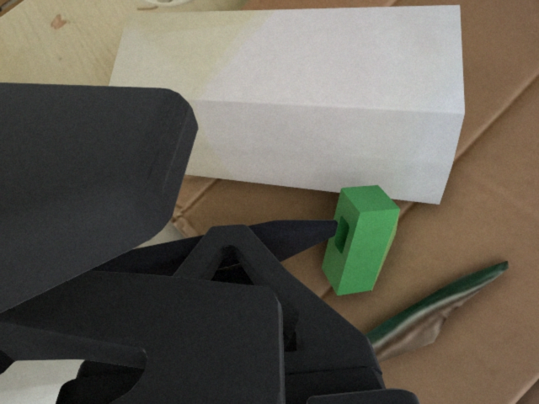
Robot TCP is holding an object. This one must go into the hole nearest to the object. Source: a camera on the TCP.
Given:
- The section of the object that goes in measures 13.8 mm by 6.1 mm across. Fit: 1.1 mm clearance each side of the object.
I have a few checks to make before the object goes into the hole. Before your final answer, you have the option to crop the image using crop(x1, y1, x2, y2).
crop(250, 170, 390, 310)
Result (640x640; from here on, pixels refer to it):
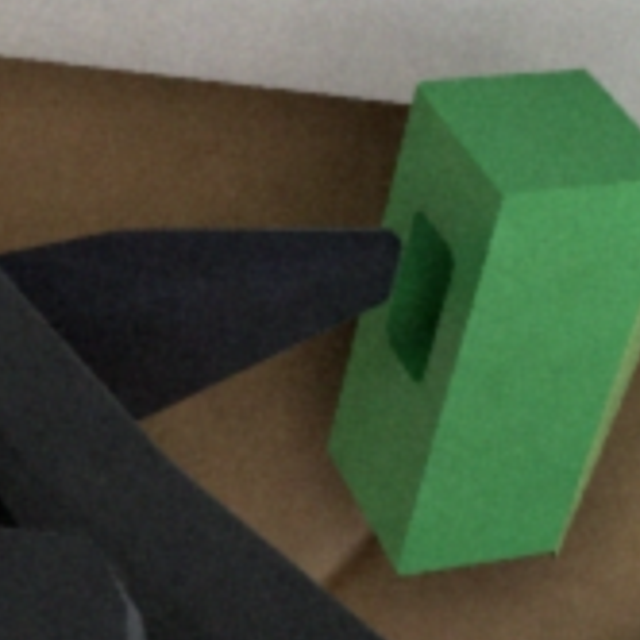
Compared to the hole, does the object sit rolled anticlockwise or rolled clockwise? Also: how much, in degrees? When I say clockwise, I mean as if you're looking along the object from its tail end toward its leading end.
clockwise, 9 degrees
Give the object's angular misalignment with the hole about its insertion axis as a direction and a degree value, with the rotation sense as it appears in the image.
clockwise 9 deg
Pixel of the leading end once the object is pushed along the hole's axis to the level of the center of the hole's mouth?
[421, 260]
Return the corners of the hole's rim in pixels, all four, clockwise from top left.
[417, 203], [456, 258], [419, 391], [383, 335]
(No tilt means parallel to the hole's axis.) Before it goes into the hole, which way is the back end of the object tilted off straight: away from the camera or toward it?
The back end is tilted 4° away from the camera.
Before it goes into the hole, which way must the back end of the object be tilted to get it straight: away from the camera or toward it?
The back end must be tilted 4° toward the camera.
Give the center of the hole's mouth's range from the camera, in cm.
17.8 cm
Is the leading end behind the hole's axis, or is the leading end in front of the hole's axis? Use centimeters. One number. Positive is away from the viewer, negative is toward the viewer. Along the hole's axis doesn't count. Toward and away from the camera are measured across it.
-0.2
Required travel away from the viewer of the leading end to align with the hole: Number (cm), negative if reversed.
0.2
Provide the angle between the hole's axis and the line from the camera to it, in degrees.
63 degrees
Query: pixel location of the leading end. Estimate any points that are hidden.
[395, 262]
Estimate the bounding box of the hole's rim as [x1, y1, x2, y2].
[383, 203, 456, 391]
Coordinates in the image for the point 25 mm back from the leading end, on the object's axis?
[142, 324]
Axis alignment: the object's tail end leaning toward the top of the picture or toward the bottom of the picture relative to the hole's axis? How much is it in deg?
down, 7 degrees
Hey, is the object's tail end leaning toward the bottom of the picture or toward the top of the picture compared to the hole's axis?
down
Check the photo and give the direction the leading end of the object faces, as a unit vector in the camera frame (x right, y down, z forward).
[0.95, -0.21, 0.25]
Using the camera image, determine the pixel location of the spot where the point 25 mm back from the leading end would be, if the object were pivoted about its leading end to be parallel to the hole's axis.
[141, 289]
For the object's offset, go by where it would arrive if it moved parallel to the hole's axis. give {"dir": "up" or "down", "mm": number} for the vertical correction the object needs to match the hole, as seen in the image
{"dir": "down", "mm": 4}
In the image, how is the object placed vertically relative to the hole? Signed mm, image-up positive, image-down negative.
+4 mm
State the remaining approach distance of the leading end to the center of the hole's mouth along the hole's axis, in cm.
0.3 cm
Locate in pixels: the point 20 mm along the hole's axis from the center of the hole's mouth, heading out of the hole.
[220, 320]
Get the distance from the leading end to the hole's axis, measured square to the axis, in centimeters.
0.4 cm
